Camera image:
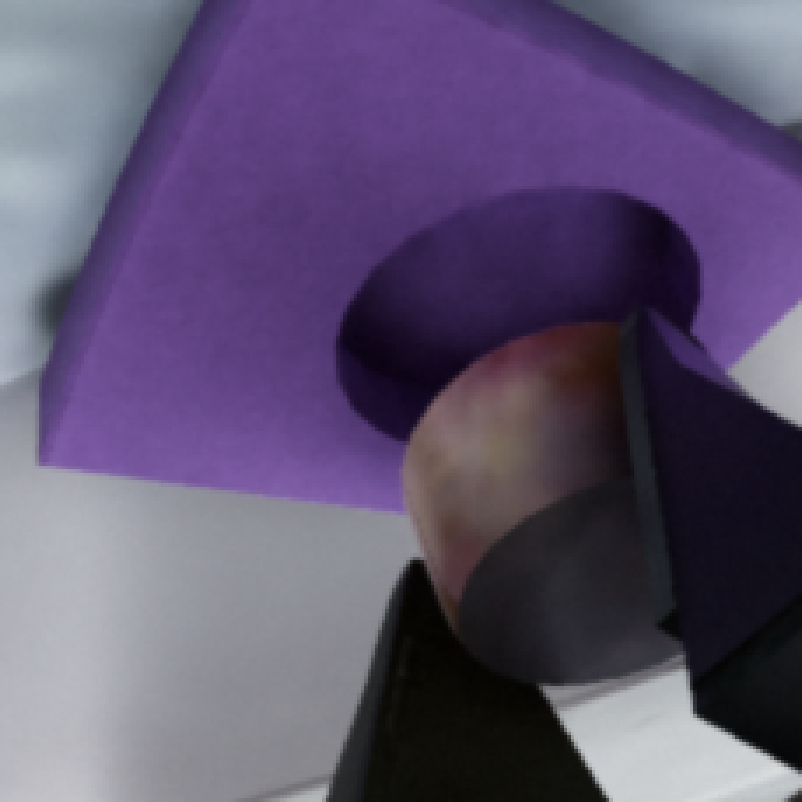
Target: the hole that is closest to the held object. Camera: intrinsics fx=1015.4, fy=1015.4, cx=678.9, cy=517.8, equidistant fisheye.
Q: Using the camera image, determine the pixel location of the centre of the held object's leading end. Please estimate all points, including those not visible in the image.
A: [567, 450]
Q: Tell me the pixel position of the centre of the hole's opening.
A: [523, 334]
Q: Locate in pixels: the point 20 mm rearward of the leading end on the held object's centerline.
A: [600, 540]
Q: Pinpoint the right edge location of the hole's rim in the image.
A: [702, 272]
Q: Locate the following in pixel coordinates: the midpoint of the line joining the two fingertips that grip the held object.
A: [579, 486]
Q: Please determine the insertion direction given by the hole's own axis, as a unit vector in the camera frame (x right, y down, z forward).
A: [-0.35, -0.82, 0.46]
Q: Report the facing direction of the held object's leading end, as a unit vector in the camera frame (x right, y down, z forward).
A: [-0.32, -0.72, 0.61]
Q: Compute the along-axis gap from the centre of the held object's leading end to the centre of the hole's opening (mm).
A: 10 mm
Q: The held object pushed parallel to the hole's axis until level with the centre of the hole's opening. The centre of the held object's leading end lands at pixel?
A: [551, 406]
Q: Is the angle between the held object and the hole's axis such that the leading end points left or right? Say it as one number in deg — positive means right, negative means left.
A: 0
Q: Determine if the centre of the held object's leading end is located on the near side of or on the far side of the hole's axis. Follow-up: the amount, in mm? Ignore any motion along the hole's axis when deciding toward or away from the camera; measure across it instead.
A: far side, 20 mm
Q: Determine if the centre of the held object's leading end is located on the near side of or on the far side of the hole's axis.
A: far side
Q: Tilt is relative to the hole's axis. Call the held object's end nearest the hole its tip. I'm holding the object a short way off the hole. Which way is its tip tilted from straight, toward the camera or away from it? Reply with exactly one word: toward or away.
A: away
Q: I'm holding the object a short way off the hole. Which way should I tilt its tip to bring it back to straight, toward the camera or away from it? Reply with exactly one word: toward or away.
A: toward
